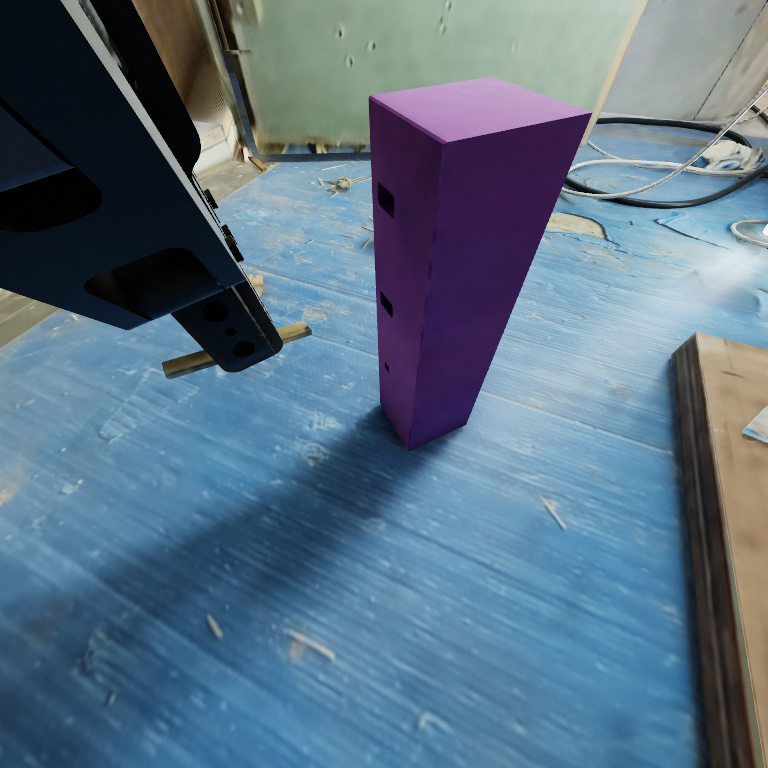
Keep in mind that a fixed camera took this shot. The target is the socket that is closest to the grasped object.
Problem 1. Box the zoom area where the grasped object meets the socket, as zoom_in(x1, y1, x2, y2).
zoom_in(260, 220, 420, 380)
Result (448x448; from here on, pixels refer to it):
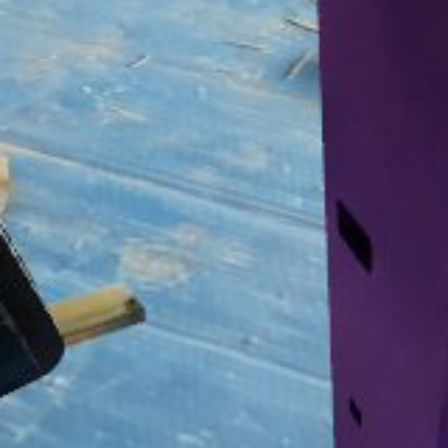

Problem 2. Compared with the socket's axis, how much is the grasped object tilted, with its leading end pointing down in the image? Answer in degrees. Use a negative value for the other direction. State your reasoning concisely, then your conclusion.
Leading end at (138, 300)
10 mm back along its center line: (69, 321)
If it were straight, that would be at (69, 323)
The difference has a component of 1.7 px up in the image
At about 7.49 px/mm, that's 1.7 / 7.49 = 0.2 mm
Its back end leans asin(0.2 / 10) = 1° that way, so its leading end points down in the image
Answer: 1

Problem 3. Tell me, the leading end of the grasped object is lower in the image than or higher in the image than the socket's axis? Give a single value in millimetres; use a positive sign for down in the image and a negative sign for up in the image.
-1.0

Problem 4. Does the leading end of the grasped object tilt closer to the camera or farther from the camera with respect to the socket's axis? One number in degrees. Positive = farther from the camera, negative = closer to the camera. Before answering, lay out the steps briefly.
If it were straight, the grasped object would be seen about 84° from end-on
It's seen about 79° from end-on
Its back end leans 84 - 79 = 5° closer to the camera, so its leading end points farther from the camera
Answer: 5

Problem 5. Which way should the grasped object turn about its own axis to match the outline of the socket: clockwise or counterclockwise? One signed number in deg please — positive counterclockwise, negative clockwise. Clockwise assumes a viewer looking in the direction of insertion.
2

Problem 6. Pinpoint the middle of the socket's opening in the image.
(353, 236)

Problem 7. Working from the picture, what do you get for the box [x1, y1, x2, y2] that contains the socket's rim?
[336, 195, 371, 277]

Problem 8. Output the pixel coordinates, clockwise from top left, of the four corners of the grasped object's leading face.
(128, 278), (147, 310), (149, 322), (130, 290)

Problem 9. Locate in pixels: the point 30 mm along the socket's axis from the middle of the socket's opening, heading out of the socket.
(160, 301)

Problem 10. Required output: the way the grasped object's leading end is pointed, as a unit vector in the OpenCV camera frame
[0.87, -0.35, 0.34]

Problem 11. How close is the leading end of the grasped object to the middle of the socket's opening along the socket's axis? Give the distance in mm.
32.5 mm

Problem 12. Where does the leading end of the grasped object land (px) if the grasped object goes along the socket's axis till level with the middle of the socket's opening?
(346, 231)
